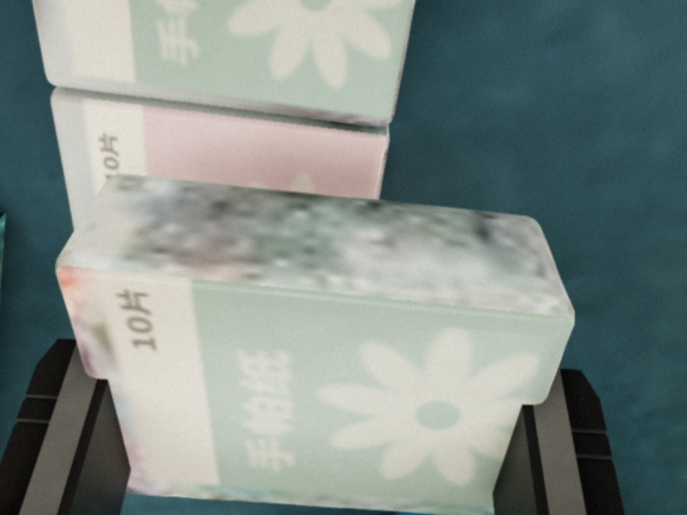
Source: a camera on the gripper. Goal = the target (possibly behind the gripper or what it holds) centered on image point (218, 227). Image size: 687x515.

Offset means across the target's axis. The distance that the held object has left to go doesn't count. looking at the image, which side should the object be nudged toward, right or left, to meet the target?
left

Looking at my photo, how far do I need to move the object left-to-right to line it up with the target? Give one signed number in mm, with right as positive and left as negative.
-24 mm

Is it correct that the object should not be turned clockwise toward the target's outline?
No

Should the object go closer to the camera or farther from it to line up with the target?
Farther

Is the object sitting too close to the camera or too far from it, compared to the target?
Too close
